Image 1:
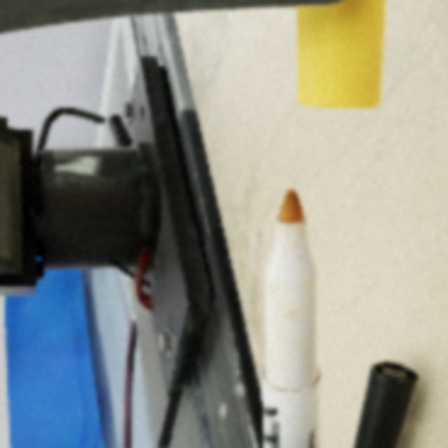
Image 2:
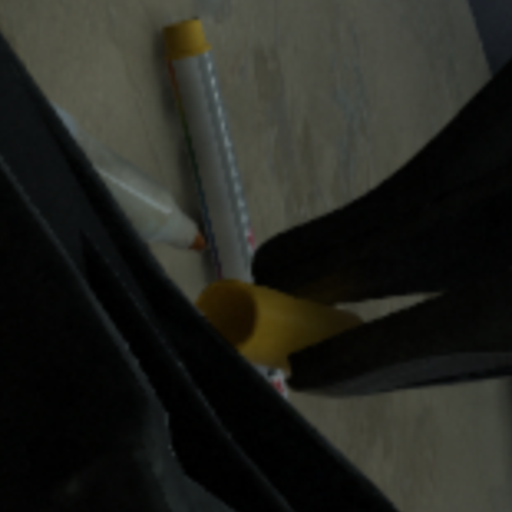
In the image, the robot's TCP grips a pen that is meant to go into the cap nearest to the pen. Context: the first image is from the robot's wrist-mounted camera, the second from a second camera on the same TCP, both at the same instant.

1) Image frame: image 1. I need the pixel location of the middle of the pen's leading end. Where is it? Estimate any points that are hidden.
[291, 189]
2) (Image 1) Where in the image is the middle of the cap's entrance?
[339, 103]
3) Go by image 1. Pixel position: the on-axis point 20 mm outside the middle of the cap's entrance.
[336, 245]
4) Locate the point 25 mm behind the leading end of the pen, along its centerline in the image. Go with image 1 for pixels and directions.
[291, 331]
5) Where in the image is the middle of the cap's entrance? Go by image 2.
[225, 316]
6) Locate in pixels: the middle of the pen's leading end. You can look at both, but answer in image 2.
[202, 246]
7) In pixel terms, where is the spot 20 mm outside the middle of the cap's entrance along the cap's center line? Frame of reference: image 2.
[153, 297]
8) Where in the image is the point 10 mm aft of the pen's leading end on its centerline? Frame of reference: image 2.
[160, 220]
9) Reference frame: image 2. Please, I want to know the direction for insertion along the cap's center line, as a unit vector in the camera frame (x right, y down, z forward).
[0.63, 0.23, 0.74]
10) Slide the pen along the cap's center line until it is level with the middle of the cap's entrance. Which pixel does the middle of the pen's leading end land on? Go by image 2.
[247, 261]
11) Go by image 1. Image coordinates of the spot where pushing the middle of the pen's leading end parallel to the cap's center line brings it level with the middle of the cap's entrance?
[291, 97]
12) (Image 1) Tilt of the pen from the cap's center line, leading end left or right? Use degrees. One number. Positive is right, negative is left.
0.3
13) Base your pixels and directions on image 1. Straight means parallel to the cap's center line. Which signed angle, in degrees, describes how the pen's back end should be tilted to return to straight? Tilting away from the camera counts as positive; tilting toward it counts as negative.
-11.9°
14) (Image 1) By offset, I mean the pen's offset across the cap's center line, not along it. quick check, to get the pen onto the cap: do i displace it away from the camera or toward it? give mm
toward the camera, 5.3 mm
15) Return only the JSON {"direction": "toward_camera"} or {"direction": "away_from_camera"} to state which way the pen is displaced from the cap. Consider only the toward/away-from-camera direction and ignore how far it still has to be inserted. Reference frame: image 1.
{"direction": "away_from_camera"}
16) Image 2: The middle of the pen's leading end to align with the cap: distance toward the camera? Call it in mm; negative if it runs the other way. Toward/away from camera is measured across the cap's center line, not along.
-0.9
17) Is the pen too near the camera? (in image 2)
Yes
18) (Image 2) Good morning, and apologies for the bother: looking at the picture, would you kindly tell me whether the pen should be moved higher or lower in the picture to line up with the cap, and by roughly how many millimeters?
Lower, by 8.2 mm
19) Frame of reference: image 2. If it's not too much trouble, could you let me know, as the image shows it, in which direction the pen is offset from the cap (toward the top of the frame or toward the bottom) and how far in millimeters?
Toward the top of the frame, 8.2 mm
